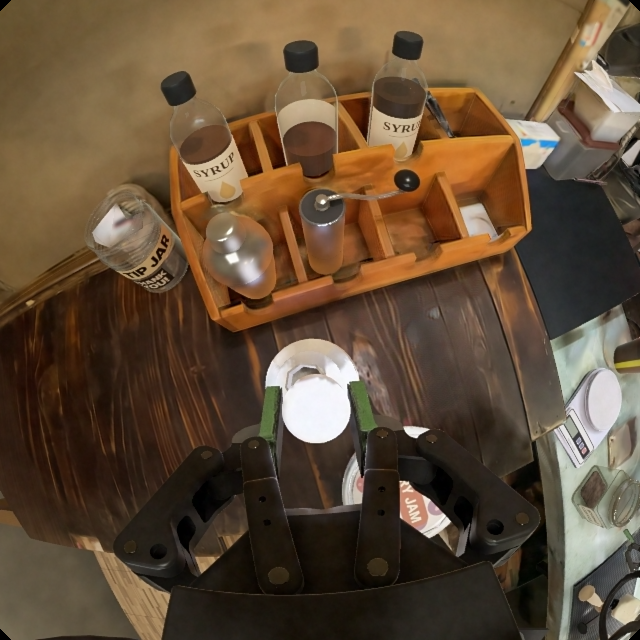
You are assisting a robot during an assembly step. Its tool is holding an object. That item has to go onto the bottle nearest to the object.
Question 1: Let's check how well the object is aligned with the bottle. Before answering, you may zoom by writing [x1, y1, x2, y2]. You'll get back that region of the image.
[260, 340, 380, 460]
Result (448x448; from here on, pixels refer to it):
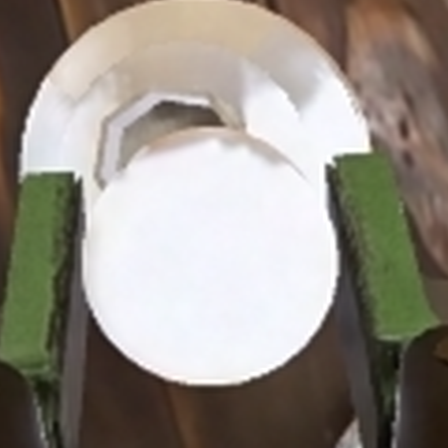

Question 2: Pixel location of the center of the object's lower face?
[210, 239]

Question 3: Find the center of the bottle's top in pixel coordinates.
[169, 160]

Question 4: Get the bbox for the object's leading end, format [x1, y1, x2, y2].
[96, 127, 324, 348]

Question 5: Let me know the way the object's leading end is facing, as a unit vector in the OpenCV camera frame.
[0.00, 0.10, 0.99]

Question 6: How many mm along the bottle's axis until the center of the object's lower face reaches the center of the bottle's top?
Unclear from nearly end-on: probably 22 to 43 mm. A side view would help.

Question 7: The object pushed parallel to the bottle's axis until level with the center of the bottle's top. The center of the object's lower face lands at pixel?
[220, 232]

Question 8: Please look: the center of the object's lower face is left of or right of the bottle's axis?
Right

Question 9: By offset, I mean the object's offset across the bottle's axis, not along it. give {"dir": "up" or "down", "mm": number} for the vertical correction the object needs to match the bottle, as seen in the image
{"dir": "up", "mm": 12.4}

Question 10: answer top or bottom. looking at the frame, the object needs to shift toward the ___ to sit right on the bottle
top

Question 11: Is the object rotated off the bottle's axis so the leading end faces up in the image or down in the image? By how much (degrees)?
7.4 degrees up

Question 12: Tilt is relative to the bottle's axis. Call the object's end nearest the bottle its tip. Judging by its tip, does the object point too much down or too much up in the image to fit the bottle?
up

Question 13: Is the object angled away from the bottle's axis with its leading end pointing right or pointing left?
Left

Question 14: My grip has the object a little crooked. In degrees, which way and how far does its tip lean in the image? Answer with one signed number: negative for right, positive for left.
2.9°

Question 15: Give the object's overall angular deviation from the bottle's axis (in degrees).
7.9
